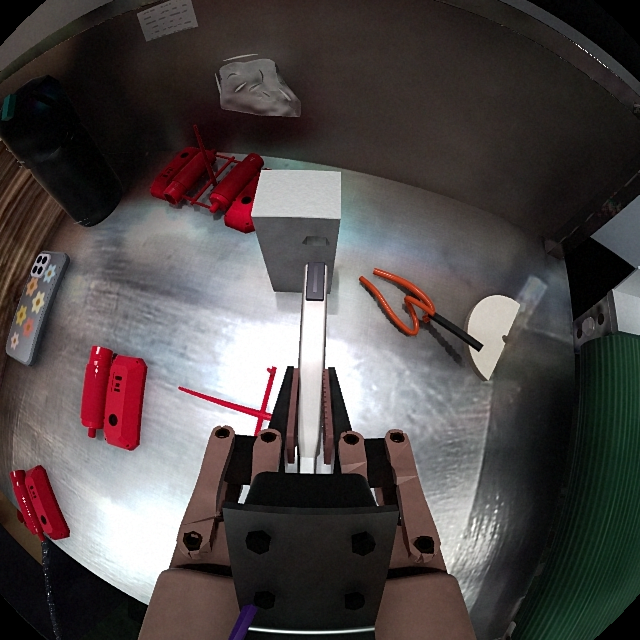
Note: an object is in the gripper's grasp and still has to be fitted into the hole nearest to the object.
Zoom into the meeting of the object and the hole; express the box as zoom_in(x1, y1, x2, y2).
zoom_in(230, 200, 370, 340)
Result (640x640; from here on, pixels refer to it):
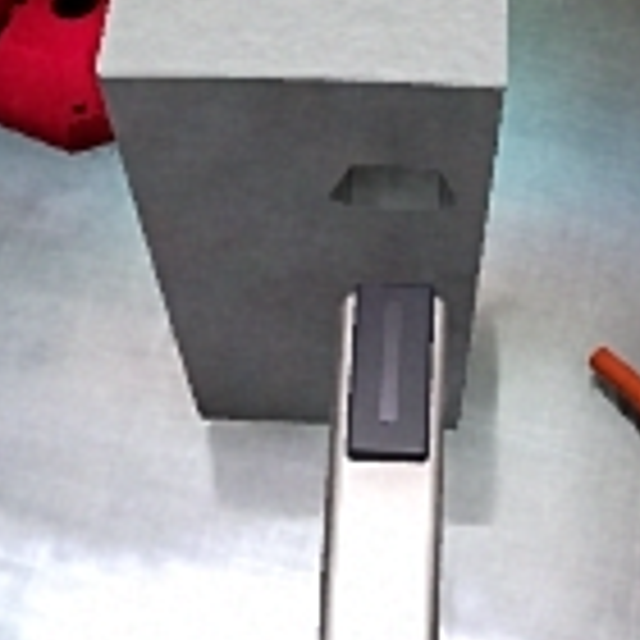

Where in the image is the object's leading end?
(393, 295)

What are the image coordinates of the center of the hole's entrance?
(393, 187)

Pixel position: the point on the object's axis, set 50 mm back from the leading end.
(377, 614)

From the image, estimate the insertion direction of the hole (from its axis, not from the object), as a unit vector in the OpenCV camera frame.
[0.04, -0.95, 0.31]

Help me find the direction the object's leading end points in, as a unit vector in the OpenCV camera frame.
[0.04, -0.95, 0.31]

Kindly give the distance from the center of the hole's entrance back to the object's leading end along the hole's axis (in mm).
12.8 mm

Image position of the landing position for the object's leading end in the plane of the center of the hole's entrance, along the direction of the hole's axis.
(397, 223)

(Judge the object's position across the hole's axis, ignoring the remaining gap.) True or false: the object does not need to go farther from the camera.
True
